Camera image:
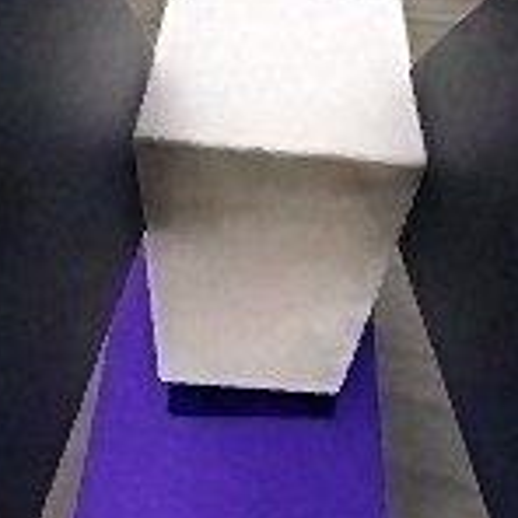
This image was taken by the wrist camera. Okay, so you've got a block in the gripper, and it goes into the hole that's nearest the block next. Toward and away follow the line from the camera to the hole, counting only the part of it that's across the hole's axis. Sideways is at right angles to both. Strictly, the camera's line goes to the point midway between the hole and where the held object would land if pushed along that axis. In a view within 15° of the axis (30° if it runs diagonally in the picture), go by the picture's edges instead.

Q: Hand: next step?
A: Swing the block's upper end 12.8° left, pivoting on its bottom. Move the block 2.1 mm left and 1.0 mm farther from the camera. Then slide it straight in.
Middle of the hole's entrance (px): [253, 329]
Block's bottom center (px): [255, 302]
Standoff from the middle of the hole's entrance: 15.1 mm
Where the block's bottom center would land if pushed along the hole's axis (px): [265, 328]
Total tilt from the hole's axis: 12.9°
